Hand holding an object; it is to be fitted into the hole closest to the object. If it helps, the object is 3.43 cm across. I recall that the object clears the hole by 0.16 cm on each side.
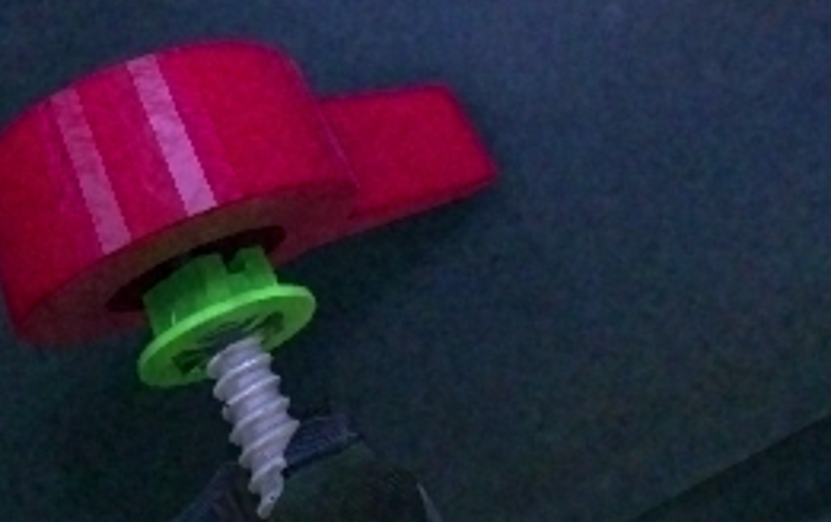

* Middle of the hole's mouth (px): [199, 270]
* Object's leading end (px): [207, 281]
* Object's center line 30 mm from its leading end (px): [267, 436]
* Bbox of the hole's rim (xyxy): [106, 226, 287, 312]
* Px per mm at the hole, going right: 5.2
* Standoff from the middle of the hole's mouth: 2.9 mm
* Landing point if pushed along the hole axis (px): [201, 268]
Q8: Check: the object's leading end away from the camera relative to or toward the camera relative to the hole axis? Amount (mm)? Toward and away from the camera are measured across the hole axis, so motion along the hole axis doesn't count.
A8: Unclear from this view: somewhere between 4.0 mm toward and 9.0 mm away. A closer look or another angle would help.
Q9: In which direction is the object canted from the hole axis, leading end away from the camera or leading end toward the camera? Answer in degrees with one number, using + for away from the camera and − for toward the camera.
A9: 10
